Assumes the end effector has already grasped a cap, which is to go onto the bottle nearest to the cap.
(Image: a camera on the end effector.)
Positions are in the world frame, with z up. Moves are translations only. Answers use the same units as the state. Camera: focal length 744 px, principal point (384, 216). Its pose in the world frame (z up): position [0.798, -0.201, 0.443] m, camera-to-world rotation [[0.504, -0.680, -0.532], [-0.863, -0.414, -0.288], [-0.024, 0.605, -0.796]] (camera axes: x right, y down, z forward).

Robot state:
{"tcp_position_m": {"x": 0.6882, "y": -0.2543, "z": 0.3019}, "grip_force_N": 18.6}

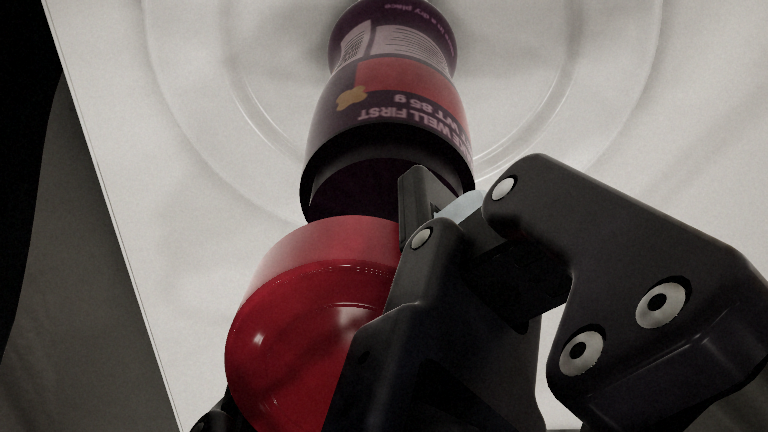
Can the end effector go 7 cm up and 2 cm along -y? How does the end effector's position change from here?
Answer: {"x": 0.0000, "y": -0.0200, "z": 0.0700}
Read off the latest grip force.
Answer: 18.6 N
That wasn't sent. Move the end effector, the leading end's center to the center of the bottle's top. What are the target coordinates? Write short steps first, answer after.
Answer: Now at {"x": 0.6882, "y": -0.2543, "z": 0.3019}
Move by {"x": -0.0004, "y": -0.0067, "z": -0.0384}
x: 0.6882 - 0.0004 = 0.6878
y: -0.2543 - 0.0067 = -0.2610
z: 0.3019 - 0.0384 = 0.2635
Final answer: {"x": 0.6878, "y": -0.2610, "z": 0.2635}
